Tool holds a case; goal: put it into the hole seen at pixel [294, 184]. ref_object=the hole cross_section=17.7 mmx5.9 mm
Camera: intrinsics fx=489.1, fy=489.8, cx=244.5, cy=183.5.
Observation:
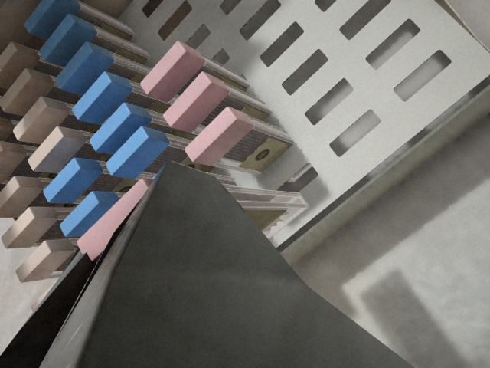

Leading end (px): (283, 217)
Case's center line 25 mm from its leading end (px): (245, 218)
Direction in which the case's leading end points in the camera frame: [0.45, 0.05, 0.89]
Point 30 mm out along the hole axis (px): (253, 177)
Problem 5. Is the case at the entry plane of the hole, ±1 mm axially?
No
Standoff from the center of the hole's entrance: 17.6 mm
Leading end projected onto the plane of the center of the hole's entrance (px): (304, 218)
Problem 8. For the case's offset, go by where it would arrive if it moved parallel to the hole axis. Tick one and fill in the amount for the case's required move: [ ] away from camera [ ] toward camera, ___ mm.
Away from camera, 4.9 mm
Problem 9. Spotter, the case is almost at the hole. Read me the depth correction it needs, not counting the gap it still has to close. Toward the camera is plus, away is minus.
-4.9 mm
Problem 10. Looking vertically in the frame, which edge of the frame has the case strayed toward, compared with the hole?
The bottom edge
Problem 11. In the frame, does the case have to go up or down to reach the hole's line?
It has to go up in the frame.
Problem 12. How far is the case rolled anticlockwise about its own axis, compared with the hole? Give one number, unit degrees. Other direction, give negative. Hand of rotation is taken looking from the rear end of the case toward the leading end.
-1
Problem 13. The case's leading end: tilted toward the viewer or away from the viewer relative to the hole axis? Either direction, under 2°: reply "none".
none
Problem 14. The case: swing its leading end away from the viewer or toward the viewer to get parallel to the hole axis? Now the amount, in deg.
Toward, 1°
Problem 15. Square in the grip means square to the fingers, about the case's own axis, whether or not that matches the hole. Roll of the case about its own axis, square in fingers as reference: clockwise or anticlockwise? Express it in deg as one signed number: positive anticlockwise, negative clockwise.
-1
